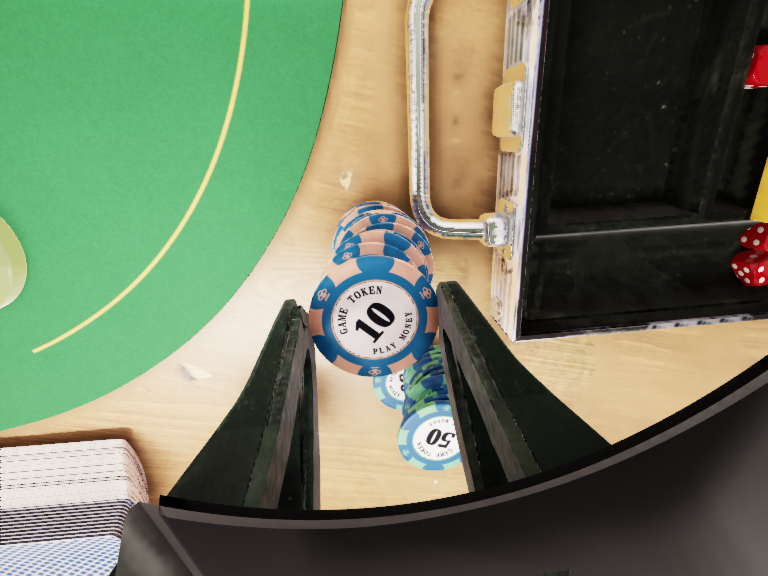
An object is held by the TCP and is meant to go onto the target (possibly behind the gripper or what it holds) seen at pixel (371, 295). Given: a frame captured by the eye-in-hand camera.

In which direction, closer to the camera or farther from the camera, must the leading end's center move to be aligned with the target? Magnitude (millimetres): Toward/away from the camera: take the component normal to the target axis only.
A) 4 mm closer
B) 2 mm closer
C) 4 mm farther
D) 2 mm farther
C
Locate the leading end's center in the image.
[374, 316]
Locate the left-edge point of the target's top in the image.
[318, 302]
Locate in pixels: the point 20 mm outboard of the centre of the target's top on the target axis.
[374, 318]
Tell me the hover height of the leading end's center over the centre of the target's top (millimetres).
27 mm
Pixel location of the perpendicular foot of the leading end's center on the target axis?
[376, 327]
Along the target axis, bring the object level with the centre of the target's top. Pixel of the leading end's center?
[370, 285]
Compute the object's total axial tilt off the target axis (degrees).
1°
